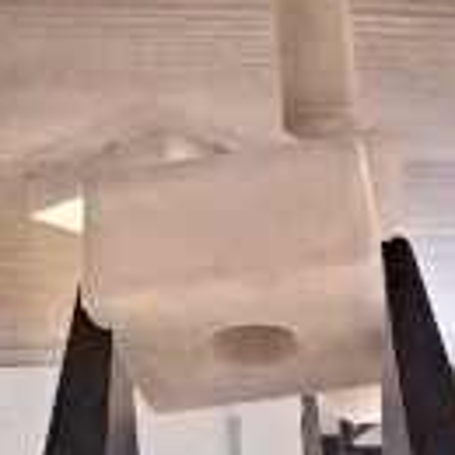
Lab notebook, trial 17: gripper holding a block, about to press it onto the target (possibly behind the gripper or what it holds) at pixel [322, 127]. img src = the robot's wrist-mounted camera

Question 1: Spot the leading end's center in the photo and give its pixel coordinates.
[244, 224]
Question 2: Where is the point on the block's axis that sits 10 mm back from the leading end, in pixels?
[249, 301]
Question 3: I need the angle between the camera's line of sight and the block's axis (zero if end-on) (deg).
57.0
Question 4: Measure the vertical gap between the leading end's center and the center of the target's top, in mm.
9.3
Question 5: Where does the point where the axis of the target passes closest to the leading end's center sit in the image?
[328, 204]
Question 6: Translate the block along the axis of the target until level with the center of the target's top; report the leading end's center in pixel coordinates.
[240, 148]
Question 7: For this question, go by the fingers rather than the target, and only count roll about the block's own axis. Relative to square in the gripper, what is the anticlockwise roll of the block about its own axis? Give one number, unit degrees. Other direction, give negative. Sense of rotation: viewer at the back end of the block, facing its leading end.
8.9
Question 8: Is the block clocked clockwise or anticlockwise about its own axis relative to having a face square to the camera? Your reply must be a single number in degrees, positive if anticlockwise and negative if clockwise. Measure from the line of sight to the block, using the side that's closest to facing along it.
9.7
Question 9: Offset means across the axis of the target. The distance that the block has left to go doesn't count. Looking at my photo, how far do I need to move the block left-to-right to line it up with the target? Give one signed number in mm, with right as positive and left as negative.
+9.4 mm
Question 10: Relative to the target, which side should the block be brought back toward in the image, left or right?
Right
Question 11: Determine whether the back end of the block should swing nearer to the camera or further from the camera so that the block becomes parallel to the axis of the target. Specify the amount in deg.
14.0° further
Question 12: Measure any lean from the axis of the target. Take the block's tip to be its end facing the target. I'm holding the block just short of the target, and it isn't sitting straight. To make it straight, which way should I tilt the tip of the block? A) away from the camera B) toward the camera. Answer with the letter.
B
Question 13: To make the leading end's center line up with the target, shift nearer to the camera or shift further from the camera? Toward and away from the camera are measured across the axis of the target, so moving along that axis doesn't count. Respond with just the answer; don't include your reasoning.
Nearer
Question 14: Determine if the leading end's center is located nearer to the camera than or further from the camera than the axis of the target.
Further
